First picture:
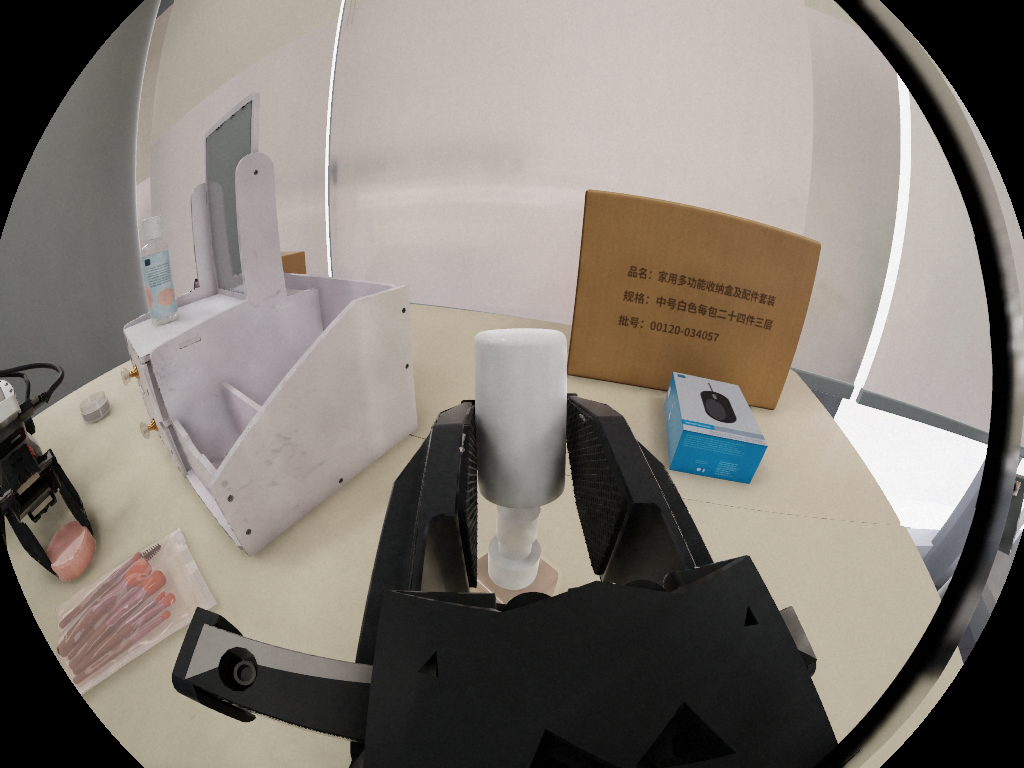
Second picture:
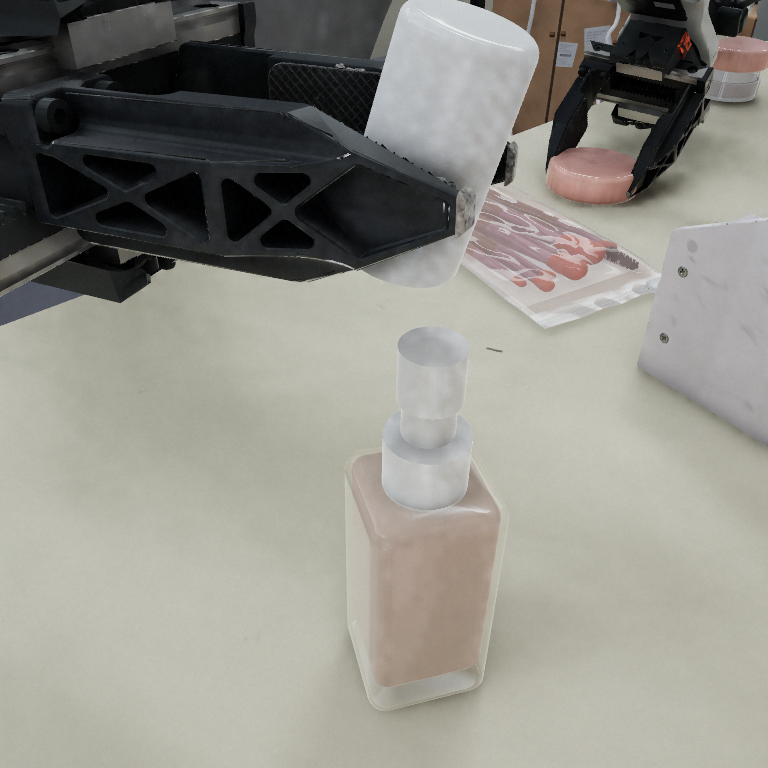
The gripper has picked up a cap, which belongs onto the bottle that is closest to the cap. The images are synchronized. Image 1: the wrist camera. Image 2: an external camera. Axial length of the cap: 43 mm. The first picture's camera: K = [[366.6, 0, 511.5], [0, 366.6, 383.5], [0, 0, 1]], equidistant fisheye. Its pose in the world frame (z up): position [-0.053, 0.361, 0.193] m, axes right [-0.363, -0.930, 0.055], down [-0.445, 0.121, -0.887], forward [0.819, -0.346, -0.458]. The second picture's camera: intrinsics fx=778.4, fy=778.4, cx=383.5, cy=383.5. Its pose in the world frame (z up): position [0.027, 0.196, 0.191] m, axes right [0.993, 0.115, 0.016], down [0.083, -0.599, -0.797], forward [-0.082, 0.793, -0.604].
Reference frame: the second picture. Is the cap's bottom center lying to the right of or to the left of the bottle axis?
Left
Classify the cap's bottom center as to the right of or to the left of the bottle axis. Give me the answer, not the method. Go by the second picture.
Left
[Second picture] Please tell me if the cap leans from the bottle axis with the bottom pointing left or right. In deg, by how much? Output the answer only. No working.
Left, 15°
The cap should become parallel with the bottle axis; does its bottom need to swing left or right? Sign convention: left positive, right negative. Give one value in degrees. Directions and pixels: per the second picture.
-15
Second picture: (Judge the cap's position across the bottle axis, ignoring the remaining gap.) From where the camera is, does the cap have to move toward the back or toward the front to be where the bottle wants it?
front
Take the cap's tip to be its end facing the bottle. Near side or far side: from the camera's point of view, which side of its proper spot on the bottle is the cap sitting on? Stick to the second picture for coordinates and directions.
Far side
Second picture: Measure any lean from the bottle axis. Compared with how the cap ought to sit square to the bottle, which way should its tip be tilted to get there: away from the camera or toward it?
Toward it
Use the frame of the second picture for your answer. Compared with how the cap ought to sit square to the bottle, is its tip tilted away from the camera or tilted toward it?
Away from the camera
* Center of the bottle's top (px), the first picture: (519, 506)
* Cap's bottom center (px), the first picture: (521, 486)
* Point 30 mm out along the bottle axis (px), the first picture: (526, 431)
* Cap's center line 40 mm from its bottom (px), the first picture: (519, 341)
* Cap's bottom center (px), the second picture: (397, 251)
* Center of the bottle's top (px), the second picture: (433, 342)
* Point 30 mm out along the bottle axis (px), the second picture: (443, 200)
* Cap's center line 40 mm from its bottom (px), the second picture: (468, 37)
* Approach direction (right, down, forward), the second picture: [-0.02, 0.80, 0.60]
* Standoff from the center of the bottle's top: 17.6 mm
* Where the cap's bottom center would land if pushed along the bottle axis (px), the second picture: (394, 328)
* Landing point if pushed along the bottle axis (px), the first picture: (517, 526)
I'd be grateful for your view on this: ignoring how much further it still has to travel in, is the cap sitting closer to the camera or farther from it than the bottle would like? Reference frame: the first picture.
closer
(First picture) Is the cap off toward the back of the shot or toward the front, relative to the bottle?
Toward the front
